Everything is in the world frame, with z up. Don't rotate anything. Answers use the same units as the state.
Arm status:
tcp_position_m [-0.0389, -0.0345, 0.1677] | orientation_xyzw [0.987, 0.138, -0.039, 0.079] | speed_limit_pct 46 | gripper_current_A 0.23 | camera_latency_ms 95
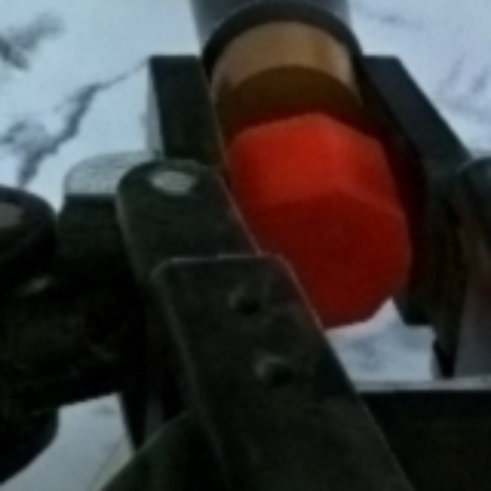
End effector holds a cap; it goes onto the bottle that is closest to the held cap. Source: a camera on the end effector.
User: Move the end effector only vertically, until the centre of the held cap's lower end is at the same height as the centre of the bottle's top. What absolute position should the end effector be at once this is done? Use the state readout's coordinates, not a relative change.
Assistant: [-0.0389, -0.0345, 0.1568]
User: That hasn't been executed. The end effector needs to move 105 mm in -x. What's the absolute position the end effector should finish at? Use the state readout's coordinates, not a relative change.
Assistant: [-0.1439, -0.0345, 0.1677]
